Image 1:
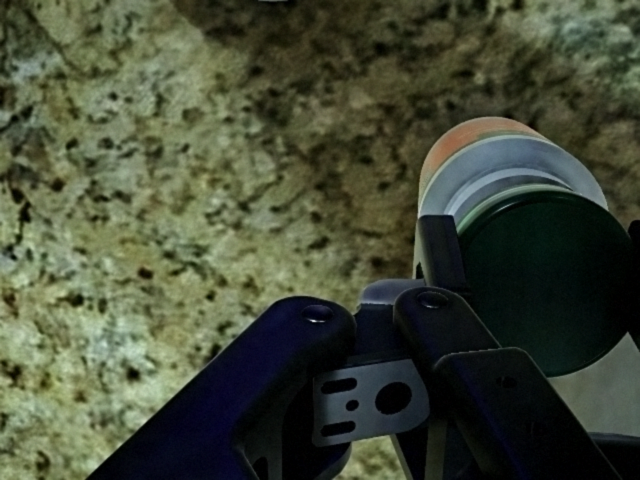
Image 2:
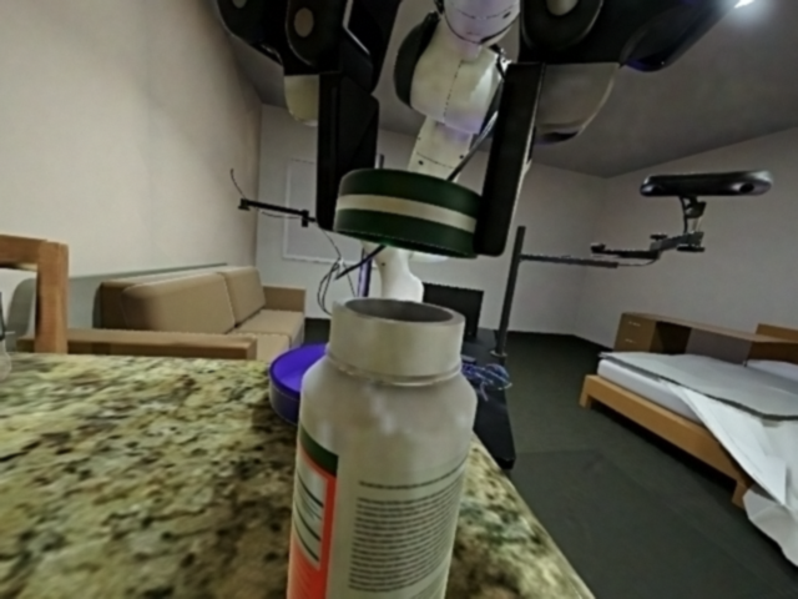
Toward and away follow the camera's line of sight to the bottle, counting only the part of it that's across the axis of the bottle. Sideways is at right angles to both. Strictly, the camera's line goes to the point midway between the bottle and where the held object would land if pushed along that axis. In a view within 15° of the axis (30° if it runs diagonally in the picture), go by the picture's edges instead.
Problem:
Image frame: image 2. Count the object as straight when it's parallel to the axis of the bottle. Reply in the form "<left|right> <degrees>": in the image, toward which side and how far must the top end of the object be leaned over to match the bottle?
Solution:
left 4
